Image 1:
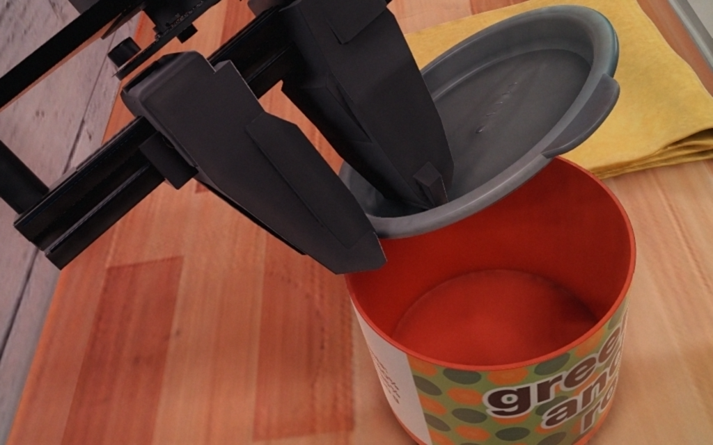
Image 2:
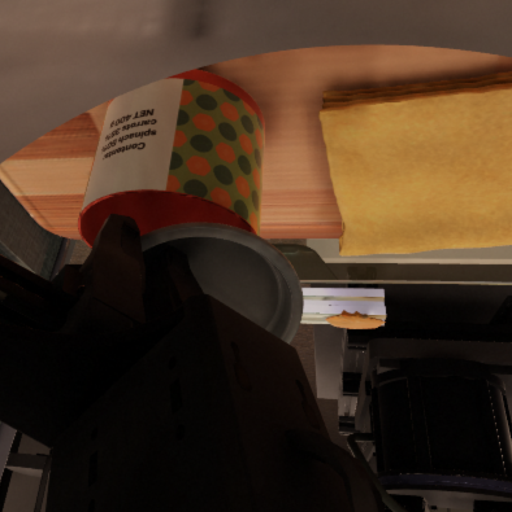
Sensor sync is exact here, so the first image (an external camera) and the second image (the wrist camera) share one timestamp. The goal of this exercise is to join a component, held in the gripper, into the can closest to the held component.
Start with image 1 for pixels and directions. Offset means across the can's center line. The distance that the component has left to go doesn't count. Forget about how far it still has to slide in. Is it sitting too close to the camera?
No
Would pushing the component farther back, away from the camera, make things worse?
Yes
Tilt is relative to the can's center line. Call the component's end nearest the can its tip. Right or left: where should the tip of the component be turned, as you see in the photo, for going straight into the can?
left
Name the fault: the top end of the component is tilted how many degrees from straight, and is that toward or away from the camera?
10.9 degrees away from the camera
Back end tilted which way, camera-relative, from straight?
Away from the camera.
